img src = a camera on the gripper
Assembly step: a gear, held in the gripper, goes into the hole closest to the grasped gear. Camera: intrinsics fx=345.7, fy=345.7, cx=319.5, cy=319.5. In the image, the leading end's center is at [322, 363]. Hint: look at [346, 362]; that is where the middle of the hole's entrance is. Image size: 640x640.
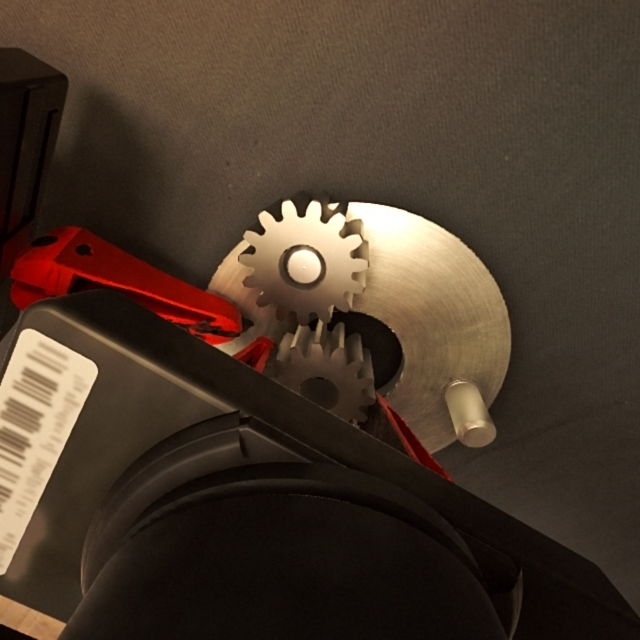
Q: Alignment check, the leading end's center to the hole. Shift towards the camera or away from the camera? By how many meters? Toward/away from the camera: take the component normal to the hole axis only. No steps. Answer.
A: 0.000 m
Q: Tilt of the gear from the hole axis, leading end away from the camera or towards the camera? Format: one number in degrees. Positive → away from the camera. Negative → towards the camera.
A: 7
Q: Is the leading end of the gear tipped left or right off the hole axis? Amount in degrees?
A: 2° left
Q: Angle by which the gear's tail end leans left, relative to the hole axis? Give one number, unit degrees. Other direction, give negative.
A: -2
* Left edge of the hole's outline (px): [290, 354]
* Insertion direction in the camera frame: [0.12, -0.45, 0.88]
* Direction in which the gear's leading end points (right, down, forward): [0.07, -0.34, 0.94]
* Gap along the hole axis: 0.004 m
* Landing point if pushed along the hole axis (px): [323, 358]
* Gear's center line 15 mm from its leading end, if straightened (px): [318, 384]
